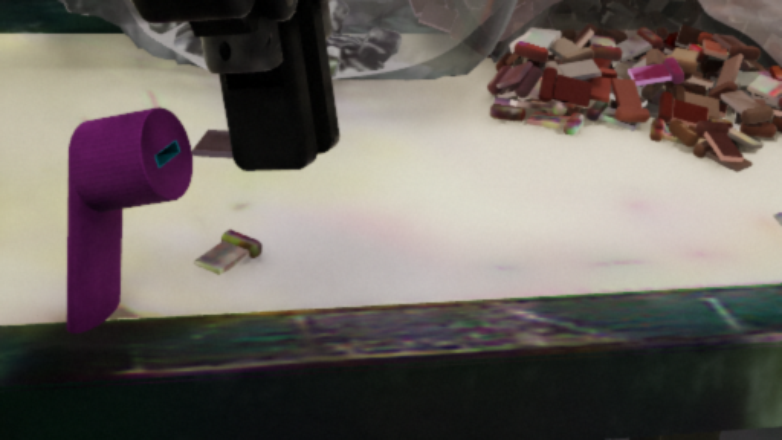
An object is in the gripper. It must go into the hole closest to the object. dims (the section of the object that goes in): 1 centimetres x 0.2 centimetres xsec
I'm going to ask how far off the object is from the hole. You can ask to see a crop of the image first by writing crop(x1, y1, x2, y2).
crop(120, 60, 280, 220)
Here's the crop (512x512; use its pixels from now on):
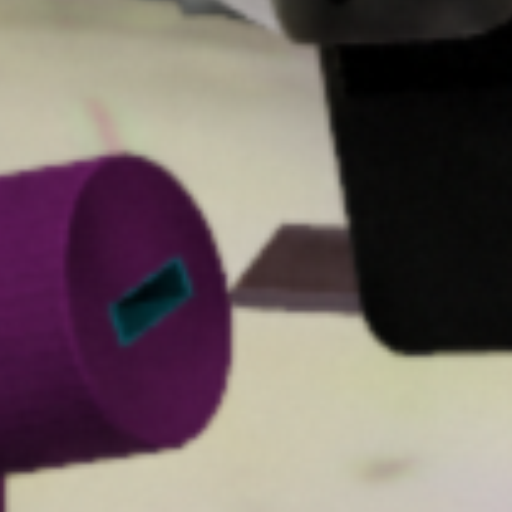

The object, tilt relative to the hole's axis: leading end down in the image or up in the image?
up

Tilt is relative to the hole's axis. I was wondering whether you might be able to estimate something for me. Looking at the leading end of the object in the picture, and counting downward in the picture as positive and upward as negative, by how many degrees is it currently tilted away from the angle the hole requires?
-11°

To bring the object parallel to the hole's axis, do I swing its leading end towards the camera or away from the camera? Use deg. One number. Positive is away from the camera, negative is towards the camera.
1

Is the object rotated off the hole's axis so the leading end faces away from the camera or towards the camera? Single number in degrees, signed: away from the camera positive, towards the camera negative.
-1

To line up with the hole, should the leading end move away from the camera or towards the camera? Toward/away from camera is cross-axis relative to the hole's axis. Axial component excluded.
towards

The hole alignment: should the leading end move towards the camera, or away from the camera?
towards

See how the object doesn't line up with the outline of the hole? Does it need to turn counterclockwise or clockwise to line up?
clockwise
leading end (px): (256, 264)
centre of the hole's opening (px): (151, 300)
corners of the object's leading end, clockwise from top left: (279, 221), (285, 241), (233, 308), (227, 288)
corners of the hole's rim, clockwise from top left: (113, 306), (176, 260), (188, 295), (125, 342)
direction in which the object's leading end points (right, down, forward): [-0.92, -0.07, 0.38]
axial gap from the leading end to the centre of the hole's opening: 7.7 mm
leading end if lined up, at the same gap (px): (230, 287)
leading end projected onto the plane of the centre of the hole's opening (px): (178, 278)
